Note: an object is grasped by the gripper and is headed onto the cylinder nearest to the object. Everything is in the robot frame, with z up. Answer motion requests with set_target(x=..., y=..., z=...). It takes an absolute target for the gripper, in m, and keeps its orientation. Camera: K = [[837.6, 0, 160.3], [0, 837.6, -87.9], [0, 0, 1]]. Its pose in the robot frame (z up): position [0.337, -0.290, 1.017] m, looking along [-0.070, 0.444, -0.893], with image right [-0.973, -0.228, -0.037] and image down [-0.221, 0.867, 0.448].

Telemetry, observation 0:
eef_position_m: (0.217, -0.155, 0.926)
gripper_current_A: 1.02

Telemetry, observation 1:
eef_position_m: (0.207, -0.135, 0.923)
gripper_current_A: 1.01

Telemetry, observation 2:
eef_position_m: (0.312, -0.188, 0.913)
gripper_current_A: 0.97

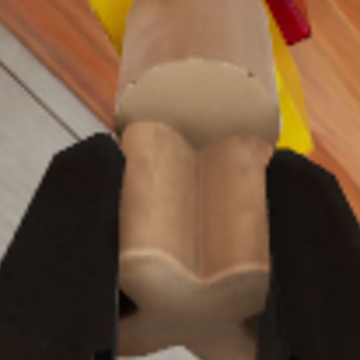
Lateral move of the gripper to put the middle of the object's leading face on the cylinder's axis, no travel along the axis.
set_target(x=0.313, y=-0.199, z=0.913)

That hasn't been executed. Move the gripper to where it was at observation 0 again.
set_target(x=0.217, y=-0.155, z=0.926)
